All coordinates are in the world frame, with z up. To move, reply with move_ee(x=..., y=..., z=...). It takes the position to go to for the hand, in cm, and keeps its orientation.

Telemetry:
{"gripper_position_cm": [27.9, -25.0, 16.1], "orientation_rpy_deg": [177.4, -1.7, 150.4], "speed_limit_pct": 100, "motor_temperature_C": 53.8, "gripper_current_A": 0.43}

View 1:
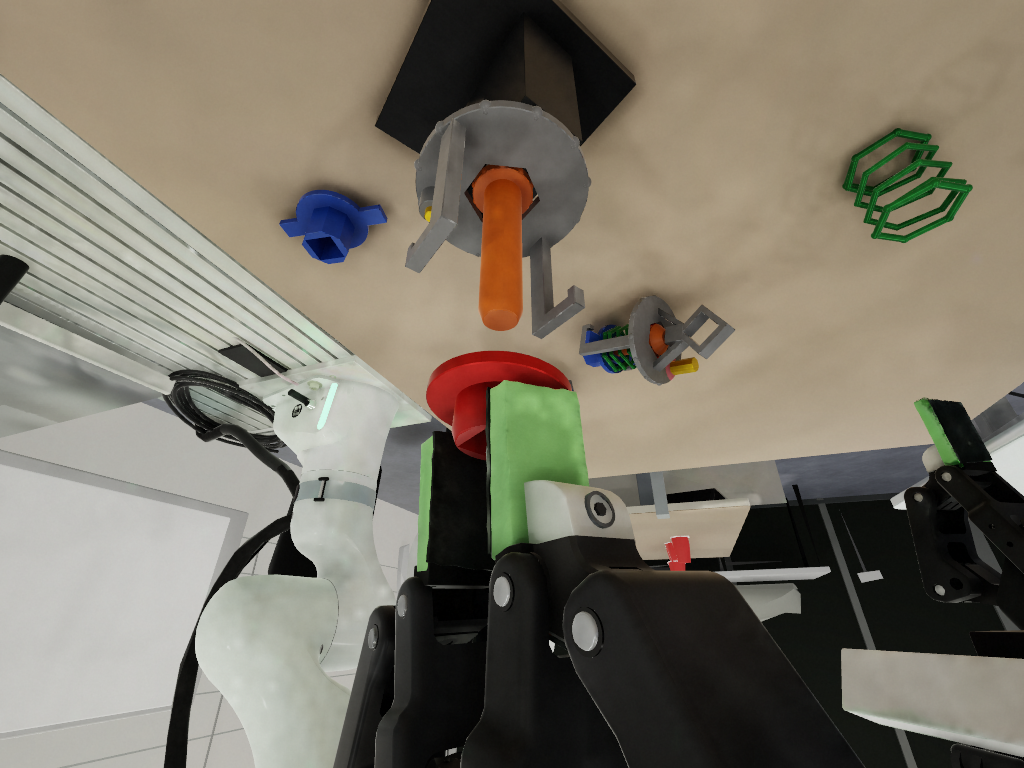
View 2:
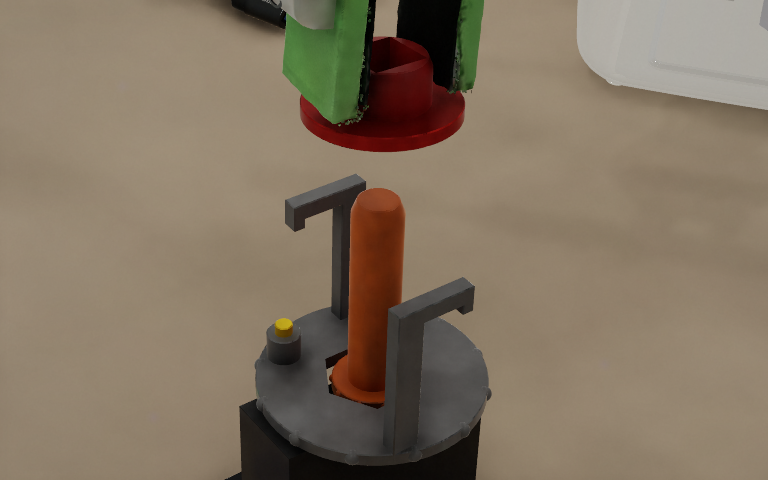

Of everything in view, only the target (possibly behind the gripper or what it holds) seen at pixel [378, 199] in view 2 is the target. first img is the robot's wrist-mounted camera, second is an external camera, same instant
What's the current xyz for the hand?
[27.9, -25.0, 16.1]

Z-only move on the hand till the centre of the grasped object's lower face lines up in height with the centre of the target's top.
move_ee(x=27.9, y=-25.0, z=13.6)
